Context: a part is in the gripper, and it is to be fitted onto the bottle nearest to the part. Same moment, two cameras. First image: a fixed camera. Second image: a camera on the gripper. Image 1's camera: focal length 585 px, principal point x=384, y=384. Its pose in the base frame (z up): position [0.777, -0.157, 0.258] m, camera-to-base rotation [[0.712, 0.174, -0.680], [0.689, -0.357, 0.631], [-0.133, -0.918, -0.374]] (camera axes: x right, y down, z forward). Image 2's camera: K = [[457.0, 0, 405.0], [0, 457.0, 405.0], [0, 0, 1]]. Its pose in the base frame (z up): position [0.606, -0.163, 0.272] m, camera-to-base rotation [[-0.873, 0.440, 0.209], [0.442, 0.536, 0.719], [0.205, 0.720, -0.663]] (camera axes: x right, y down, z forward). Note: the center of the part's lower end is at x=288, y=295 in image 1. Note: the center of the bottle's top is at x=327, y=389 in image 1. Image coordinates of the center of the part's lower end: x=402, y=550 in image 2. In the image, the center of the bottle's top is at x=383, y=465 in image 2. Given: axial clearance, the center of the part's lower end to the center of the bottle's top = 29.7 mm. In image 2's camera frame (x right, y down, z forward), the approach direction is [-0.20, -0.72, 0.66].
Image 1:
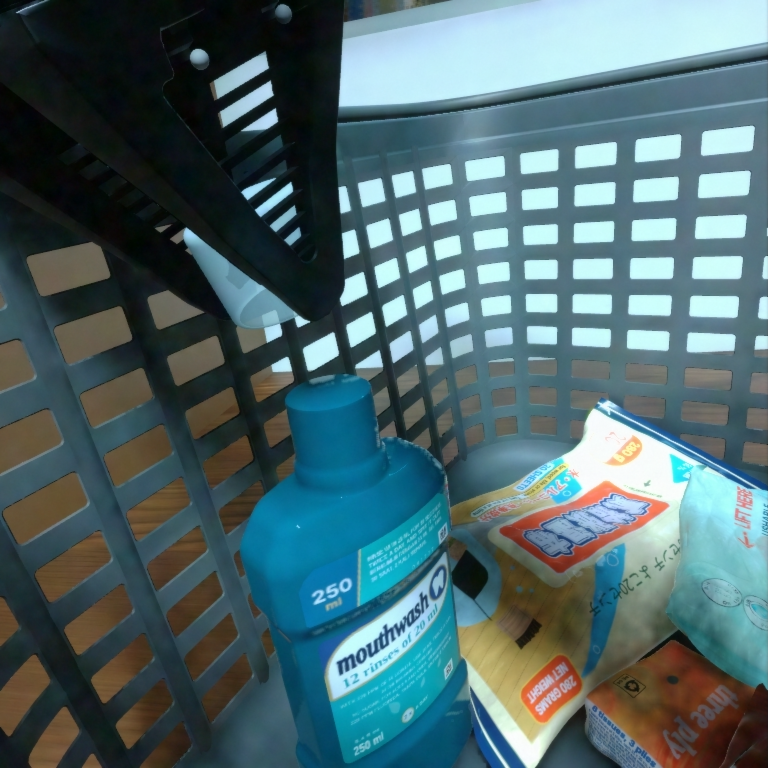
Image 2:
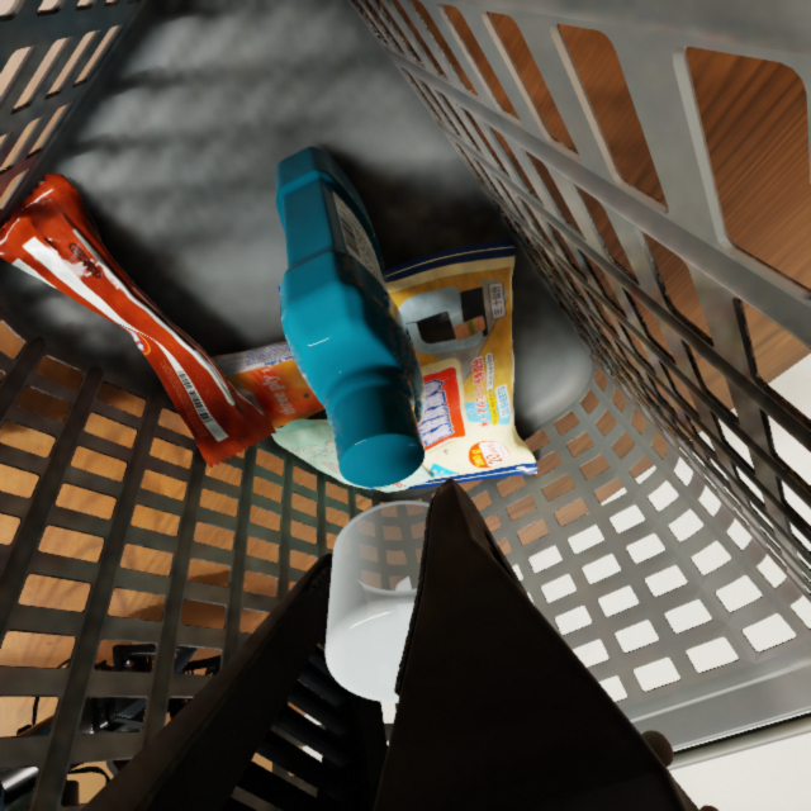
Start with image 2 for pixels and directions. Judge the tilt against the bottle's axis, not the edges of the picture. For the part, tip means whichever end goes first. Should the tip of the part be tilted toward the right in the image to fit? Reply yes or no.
no

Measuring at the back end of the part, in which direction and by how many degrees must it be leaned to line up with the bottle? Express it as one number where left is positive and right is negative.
-5°

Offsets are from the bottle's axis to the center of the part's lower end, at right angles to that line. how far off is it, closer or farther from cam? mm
closer, 5.8 mm

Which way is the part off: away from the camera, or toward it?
toward

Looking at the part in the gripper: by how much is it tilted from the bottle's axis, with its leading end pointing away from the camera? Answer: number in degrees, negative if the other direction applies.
17

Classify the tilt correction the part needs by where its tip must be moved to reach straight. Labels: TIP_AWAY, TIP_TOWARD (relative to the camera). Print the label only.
TIP_TOWARD
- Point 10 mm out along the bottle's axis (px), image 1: x=321, y=357
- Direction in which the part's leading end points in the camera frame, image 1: [0.36, 0.77, 0.53]
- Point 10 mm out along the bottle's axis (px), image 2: x=389, y=493
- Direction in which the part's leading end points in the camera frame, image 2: [-0.08, -0.51, 0.86]
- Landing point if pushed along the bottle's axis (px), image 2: x=381, y=453
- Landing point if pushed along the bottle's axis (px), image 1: x=308, y=394

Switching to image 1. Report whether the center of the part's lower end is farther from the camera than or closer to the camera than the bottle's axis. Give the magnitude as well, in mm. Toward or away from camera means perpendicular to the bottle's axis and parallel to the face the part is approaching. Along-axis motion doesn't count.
1.2 mm closer

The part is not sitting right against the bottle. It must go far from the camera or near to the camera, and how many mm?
Far from the camera, by 1.2 mm.

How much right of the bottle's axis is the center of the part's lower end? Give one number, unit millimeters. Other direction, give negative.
-5.7

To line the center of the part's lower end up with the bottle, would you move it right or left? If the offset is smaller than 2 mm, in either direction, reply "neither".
Right
